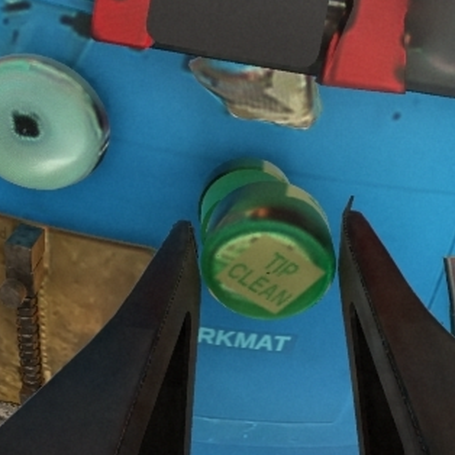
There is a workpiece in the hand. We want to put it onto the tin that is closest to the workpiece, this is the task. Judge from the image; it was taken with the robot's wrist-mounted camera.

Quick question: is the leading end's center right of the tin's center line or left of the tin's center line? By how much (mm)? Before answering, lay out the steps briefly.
Leading end at (268, 235), tin at (251, 234)
Gap along the axis ≈ 4.9 mm
Pushed straight on, it lands at (266, 226)
Its miss has a component of 16.0 px right
Scale that way ≈ 3.92 px/mm
Offset = 16.0 / 3.92 = 4.1 mm
So: right, 4.1 mm

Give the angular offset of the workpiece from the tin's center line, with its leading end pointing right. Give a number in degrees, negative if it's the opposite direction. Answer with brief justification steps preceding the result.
Leading end at (268, 235)
10 mm back along its center line: (268, 256)
If it were straight, that would be at (273, 255)
The difference has a component of 5.2 px left
At about 4.43 px/mm, that's 5.2 / 4.43 = 1.2 mm
Its rear end leans asin(1.2 / 10) = 7° that way, so its leading end points right
So: 7

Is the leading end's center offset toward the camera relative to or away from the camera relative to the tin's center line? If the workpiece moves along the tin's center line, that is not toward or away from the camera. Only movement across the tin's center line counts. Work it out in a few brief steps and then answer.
Leading end at (268, 235), tin at (251, 234)
Gap along the axis ≈ 4.9 mm
Pushed straight on, it lands at (266, 226)
Its miss has a component of 5.3 px toward the camera
Scale that way ≈ 3.37 px/mm
Offset = 5.3 / 3.37 = 1.6 mm
So: toward
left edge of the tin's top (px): (201, 243)
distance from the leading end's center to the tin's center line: 4.4 mm
